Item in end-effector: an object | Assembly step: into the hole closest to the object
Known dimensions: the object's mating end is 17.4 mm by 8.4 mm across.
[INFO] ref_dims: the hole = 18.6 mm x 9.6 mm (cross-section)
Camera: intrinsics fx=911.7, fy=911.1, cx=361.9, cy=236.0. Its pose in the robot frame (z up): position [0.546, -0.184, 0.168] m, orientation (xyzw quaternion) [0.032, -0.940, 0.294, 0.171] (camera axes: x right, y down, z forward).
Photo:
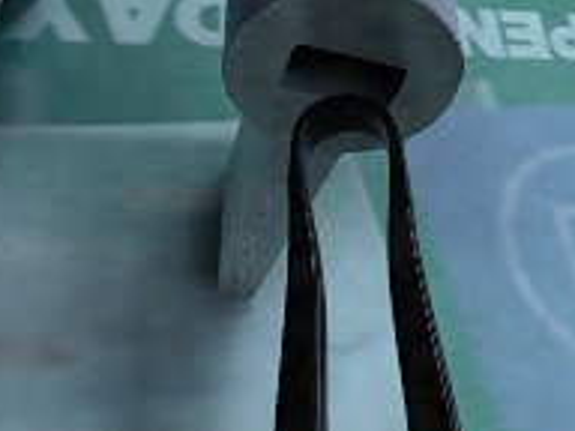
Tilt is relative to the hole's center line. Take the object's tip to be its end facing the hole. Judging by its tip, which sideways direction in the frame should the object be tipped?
Right
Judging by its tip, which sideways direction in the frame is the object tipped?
Left
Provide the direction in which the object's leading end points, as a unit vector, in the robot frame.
[0.04, -1.00, 0.03]
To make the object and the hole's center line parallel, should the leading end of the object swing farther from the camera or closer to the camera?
Farther
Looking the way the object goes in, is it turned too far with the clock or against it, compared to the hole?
Against it
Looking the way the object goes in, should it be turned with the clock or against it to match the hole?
With it
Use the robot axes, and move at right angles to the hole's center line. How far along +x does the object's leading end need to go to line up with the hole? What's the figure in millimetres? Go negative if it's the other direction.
1.2
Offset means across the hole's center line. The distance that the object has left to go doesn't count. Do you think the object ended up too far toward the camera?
No
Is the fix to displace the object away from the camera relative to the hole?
No
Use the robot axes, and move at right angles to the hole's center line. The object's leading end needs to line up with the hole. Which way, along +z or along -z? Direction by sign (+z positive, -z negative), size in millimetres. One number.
3.9
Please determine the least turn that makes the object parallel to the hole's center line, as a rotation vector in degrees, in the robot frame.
[2, 0, -2]
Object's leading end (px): (343, 109)
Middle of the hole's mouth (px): (343, 77)
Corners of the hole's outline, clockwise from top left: (295, 42), (410, 70), (387, 110), (277, 85)
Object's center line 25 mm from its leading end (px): (353, 244)
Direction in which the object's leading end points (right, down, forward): [-0.07, -0.85, 0.53]
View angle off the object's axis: 50 degrees
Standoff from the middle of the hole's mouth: 2.9 mm
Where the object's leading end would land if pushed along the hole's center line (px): (343, 95)
